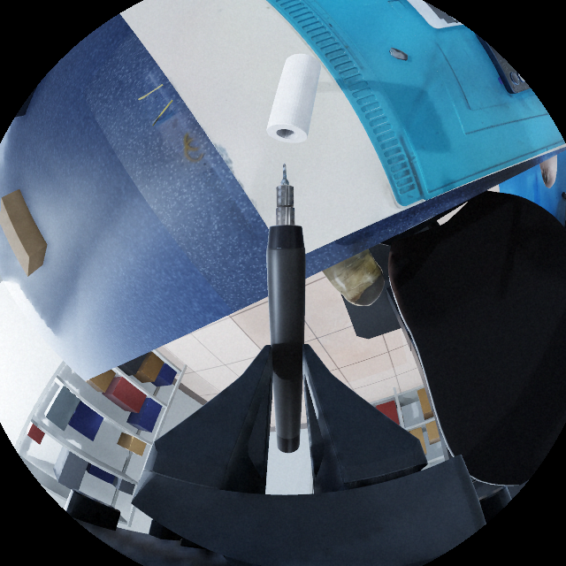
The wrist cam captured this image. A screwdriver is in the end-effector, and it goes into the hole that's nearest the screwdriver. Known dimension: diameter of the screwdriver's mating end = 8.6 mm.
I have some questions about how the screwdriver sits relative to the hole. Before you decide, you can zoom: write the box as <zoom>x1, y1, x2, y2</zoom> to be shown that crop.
<zoom>240, 80, 380, 220</zoom>
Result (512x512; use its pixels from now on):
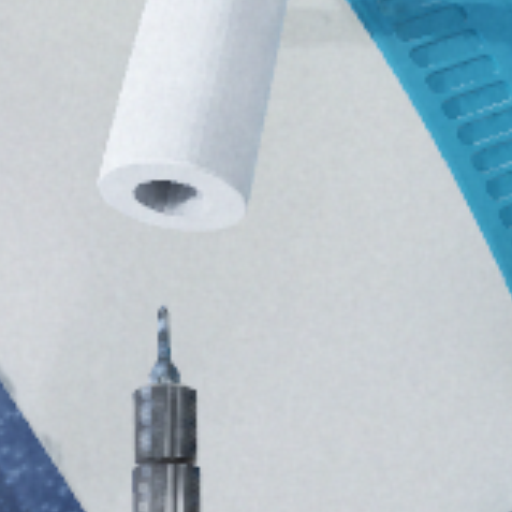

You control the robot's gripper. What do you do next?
Swing the screwdriver's tail end 11° left, pivoting on its leading end. Shift the screwdriver 1.7 mm left. Then push it straight in.
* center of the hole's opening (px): [172, 198]
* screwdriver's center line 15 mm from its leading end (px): [165, 415]
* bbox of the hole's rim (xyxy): [132, 180, 211, 216]
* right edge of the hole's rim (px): [211, 206]
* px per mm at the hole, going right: 7.6
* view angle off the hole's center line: 63°
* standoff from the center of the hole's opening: 15.8 mm
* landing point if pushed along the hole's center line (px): [184, 201]
